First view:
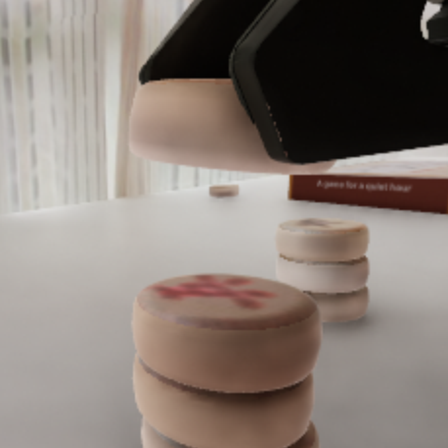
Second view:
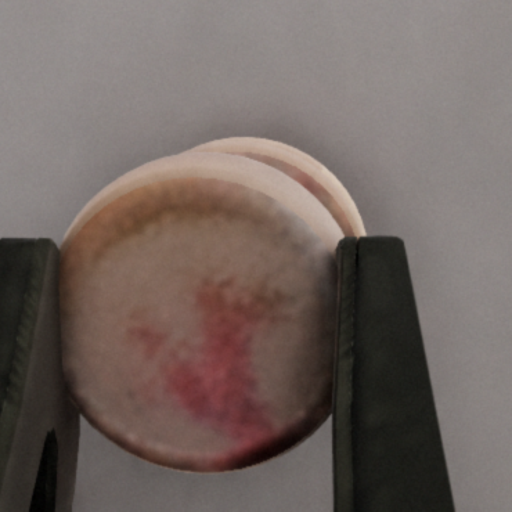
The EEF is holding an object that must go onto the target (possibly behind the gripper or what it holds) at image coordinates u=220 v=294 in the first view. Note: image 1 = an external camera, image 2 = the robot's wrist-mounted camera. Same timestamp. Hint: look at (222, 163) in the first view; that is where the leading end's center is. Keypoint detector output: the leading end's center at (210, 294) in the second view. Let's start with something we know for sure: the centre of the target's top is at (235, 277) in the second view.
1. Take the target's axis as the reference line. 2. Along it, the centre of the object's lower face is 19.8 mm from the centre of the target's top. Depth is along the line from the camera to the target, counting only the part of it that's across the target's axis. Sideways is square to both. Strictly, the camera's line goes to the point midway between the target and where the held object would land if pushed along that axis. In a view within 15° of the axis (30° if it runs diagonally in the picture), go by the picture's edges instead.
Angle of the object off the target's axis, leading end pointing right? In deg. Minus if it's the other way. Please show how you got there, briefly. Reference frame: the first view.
Leading end at (222, 163)
10 mm back along its center line: (236, 87)
If it were straight, that would be at (223, 87)
The difference has a component of 13.6 px right
At about 8.26 px/mm, that's 13.6 / 8.26 = 1.6 mm
Its rear end leans asin(1.6 / 10) = 9° that way, so its leading end points left
So: -9
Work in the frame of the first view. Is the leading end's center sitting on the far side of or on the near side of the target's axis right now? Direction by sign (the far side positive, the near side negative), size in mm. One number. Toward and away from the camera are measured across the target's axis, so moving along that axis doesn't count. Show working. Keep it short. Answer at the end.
Leading end at (222, 163), target at (220, 294)
Gap along the axis ≈ 19.8 mm
Pushed straight on, it lands at (220, 298)
Its miss has a component of 4.6 px to the near side
Scale that way ≈ 2.17 px/mm
Offset = 4.6 / 2.17 = 2.1 mm
So: -2.1
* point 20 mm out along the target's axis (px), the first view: (222, 161)
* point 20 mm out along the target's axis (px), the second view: (231, 306)
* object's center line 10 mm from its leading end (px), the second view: (197, 329)
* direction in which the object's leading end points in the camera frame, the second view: [0.17, -0.17, 0.97]
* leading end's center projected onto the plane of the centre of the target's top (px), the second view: (216, 267)
